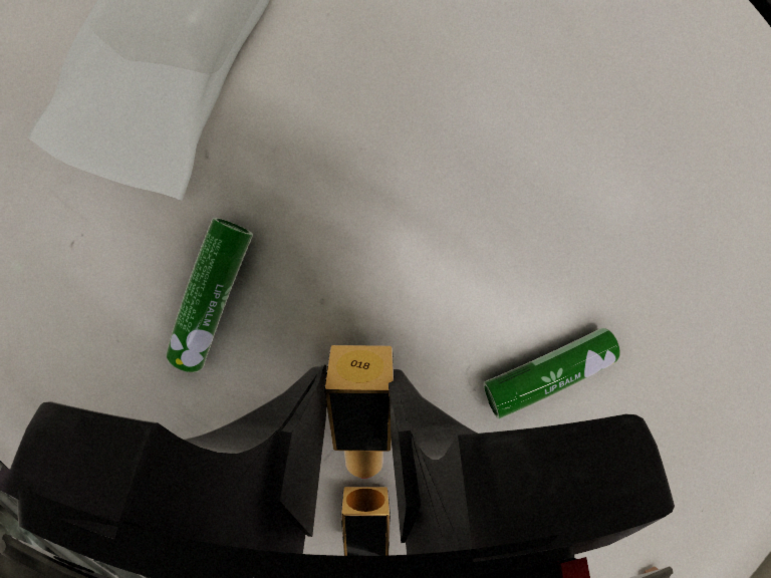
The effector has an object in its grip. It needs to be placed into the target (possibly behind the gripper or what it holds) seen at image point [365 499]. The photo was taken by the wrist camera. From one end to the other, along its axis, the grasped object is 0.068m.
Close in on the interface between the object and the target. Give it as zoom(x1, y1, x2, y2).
zoom(310, 330, 550, 570)
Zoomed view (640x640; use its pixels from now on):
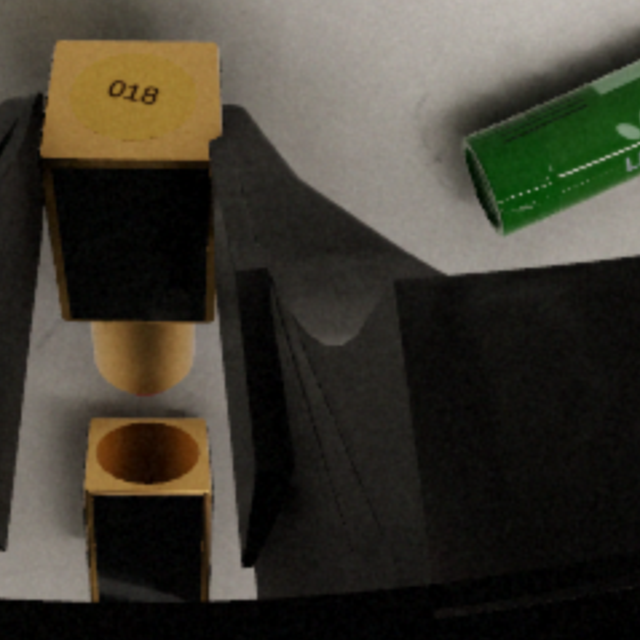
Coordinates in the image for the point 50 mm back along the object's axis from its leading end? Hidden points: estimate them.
(136, 186)
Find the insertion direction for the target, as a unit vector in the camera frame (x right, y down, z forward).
[-0.01, 0.99, 0.13]
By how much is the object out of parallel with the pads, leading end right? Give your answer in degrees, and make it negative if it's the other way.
0
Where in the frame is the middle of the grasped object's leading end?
(144, 367)
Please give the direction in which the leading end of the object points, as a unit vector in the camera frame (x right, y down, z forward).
[-0.02, 0.85, 0.53]
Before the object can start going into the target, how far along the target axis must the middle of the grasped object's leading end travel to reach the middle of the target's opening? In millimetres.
20.4 mm
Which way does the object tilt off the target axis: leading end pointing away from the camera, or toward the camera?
away
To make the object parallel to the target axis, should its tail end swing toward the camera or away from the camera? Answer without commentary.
away
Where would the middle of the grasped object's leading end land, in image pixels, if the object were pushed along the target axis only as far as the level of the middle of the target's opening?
(146, 454)
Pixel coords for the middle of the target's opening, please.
(147, 452)
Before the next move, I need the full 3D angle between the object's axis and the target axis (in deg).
25°
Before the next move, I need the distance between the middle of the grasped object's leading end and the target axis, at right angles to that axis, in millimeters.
0.7 mm
